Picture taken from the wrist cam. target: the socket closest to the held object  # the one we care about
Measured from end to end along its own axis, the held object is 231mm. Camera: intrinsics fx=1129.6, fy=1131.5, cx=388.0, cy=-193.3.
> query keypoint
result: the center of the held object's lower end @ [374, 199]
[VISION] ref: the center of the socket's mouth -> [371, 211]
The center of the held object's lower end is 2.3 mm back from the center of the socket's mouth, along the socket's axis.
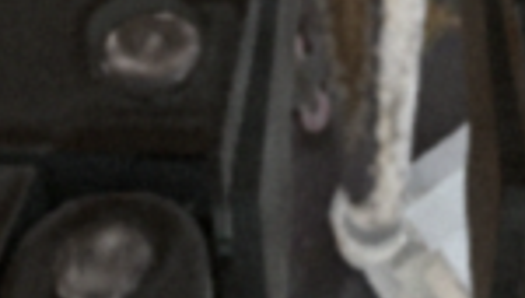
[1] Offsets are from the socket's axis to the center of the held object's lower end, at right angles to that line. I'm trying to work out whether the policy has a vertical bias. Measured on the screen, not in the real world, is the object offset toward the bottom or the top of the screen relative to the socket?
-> Top
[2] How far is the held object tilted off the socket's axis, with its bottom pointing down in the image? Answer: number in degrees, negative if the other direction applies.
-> 3
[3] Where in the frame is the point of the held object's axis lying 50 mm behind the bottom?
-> [373, 153]
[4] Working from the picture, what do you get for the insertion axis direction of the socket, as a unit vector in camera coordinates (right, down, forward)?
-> [-0.02, 0.44, 0.90]
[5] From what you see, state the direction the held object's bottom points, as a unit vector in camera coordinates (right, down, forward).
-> [-0.01, 0.49, 0.87]
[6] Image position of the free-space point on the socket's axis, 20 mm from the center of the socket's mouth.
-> [371, 201]
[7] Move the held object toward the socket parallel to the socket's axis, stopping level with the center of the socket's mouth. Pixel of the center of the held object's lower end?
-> [374, 200]
